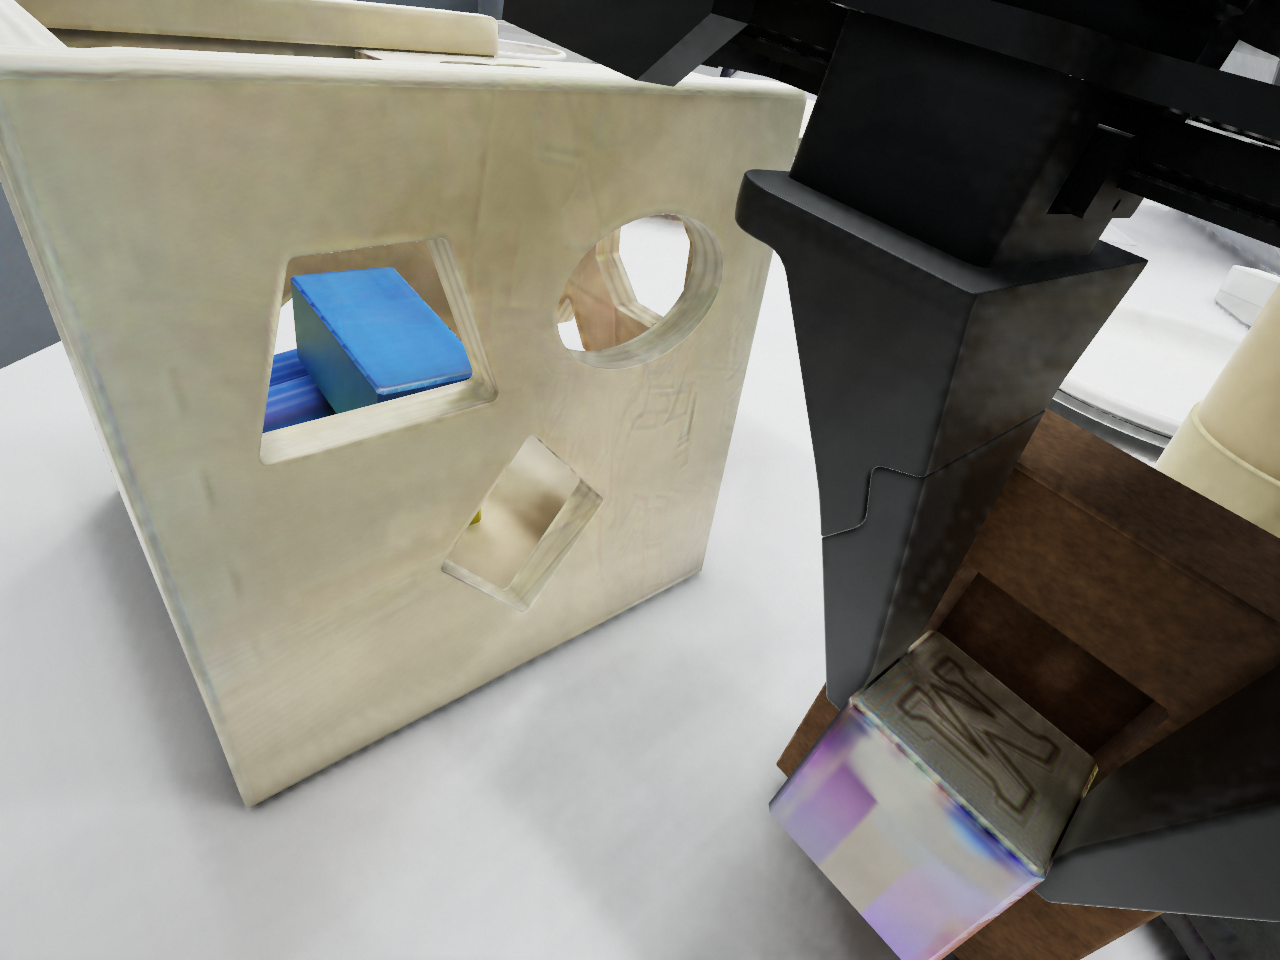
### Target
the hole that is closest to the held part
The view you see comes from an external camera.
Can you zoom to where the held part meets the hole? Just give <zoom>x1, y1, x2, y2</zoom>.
<zoom>770, 450, 1280, 960</zoom>
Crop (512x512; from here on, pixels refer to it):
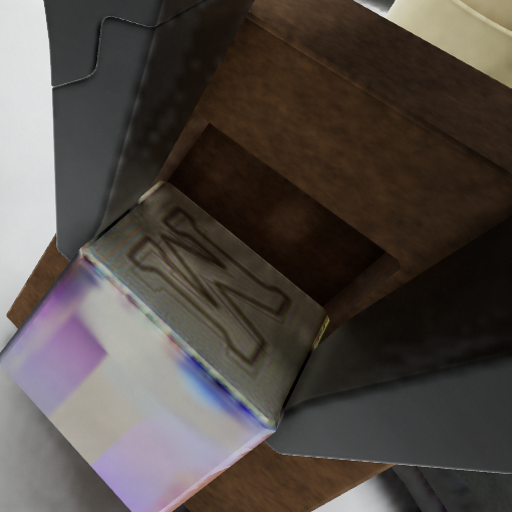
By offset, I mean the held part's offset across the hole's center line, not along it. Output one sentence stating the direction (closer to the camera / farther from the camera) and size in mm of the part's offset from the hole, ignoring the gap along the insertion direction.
The part is 10 mm farther from the camera.
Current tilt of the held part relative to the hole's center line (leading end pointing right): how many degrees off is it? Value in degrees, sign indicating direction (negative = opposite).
-1.0
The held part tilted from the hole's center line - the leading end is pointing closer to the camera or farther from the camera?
Farther
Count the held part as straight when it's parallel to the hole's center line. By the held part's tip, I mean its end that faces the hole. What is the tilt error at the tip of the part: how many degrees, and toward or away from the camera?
9.8° away from the camera
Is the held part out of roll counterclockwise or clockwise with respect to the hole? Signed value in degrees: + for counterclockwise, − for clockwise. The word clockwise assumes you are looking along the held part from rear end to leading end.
-1.2
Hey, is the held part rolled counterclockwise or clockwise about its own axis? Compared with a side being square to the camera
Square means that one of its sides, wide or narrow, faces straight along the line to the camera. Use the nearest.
Clockwise
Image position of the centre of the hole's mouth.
(237,244)
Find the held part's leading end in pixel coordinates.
(192,294)
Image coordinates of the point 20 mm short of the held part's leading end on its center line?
(142,354)
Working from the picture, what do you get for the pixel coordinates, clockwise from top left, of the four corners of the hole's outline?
(196,113), (405,264), (276,370), (115,229)
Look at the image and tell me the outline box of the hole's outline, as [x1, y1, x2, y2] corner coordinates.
[115, 113, 405, 370]
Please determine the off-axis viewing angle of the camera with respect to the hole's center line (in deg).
40.6
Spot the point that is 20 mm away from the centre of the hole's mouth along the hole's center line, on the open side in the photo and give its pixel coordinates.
(178,310)
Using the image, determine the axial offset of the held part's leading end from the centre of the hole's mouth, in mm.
5
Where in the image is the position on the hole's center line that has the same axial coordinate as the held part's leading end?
(222,260)
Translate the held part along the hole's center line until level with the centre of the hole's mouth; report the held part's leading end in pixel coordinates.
(207,277)
